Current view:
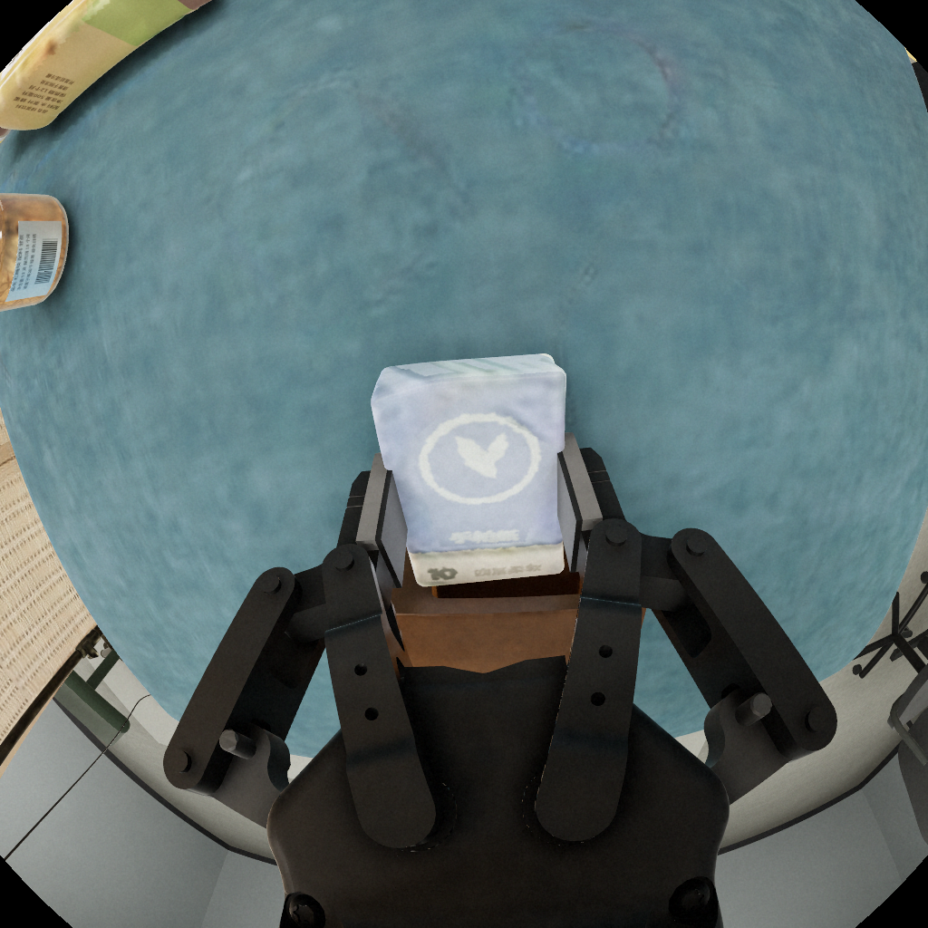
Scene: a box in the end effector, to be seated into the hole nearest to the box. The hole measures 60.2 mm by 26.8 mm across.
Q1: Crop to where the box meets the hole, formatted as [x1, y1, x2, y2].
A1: [290, 280, 630, 620]
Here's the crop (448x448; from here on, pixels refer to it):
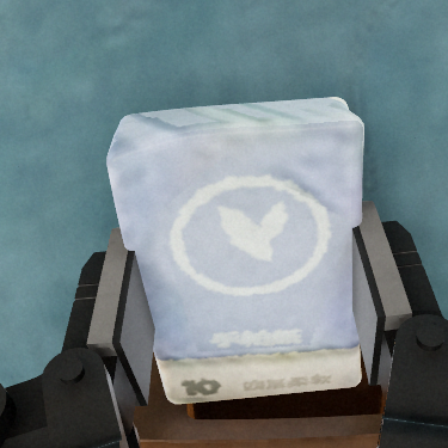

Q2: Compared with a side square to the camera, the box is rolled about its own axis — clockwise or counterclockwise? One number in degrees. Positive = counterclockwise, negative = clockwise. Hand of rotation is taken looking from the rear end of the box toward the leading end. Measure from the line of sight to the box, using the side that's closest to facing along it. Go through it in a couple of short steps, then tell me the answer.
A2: Across its leading end, its midline runs from [167, 380] to [354, 364]
Square to the camera, that would run from [167, 383] to [353, 361]
So it's rolled about 2° clockwise
Answer: -2

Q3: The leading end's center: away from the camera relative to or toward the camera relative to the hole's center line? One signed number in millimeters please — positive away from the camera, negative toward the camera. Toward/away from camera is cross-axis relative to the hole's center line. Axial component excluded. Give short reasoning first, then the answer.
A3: Leading end at [260, 373], hole at [289, 388]
Gap along the axis ≈ 3.9 mm
Pushed straight in, it lands at [260, 384]
Its miss has a component of 4.7 px away from the camera
Scale that way ≈ 2.11 px/mm
Offset = 4.7 / 2.11 = 2.2 mm
Answer: 2.2

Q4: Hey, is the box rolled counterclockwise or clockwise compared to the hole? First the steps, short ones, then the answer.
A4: Across its leading end, its midline runs from [167, 380] to [354, 364]
Matched to the hole, that would run from [167, 378] to [354, 366]
So it's rolled about 2° counterclockwise
Answer: Counterclockwise

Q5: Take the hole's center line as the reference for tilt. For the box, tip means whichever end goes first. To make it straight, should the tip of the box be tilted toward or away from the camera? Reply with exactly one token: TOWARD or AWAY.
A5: TOWARD

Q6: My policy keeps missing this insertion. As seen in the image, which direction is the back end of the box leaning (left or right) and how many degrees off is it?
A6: Left, 3 degrees

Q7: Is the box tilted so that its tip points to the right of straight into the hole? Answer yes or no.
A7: yes

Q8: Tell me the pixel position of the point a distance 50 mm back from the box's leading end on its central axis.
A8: [242, 218]

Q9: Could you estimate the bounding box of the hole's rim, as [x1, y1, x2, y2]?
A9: [186, 357, 398, 419]

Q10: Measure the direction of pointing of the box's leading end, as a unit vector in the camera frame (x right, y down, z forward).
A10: [0.12, 0.85, 0.51]

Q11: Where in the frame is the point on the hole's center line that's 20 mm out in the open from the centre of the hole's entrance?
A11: [288, 328]

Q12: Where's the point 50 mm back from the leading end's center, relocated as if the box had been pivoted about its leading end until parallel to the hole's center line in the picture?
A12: [252, 205]
